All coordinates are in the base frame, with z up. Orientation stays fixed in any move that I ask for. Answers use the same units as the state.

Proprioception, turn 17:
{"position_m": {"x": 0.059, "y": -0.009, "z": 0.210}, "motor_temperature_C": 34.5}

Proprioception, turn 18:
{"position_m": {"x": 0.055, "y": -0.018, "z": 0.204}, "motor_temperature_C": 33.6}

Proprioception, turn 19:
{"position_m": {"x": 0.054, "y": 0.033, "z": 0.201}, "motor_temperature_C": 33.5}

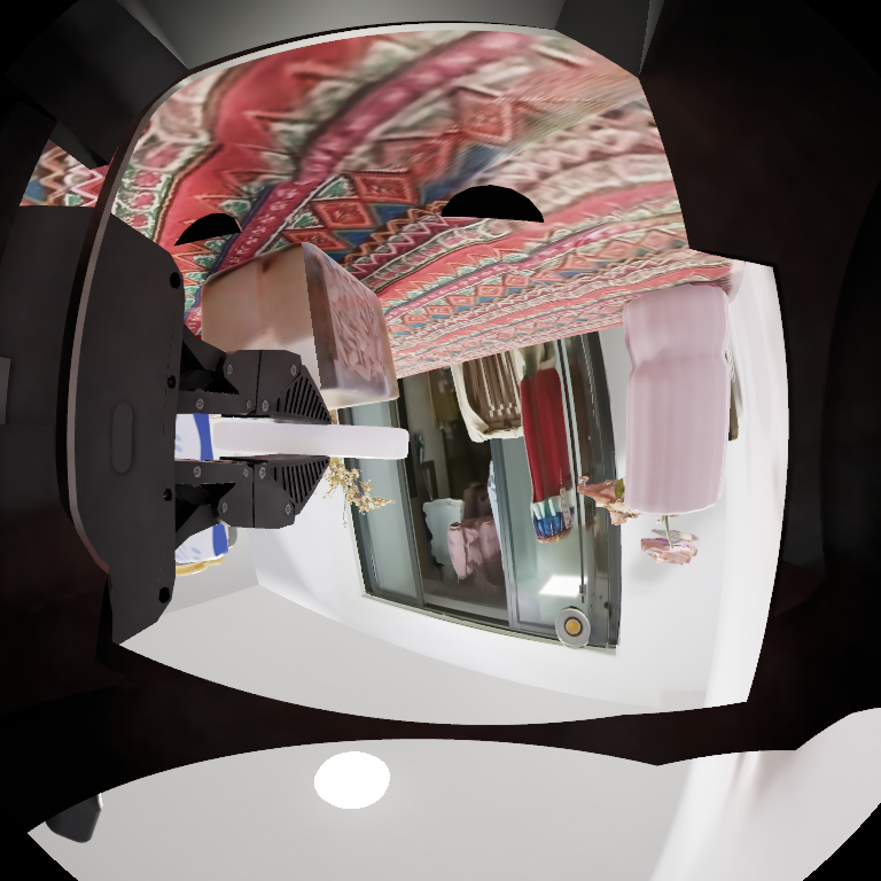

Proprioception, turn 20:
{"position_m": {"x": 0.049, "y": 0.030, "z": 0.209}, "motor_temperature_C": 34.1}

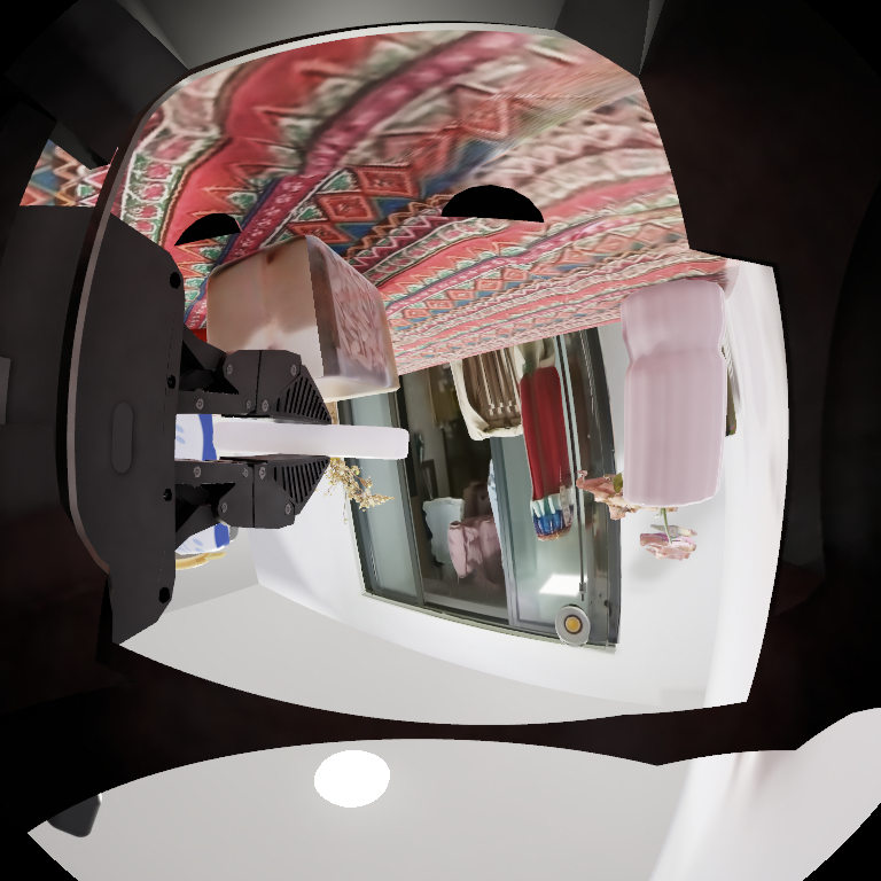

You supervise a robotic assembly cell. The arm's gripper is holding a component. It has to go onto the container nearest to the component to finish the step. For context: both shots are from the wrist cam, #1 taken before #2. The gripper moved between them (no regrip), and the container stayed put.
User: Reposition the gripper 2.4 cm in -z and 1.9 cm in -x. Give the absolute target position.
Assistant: {"x": 0.030, "y": 0.030, "z": 0.185}

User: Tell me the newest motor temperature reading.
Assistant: 34.1 C
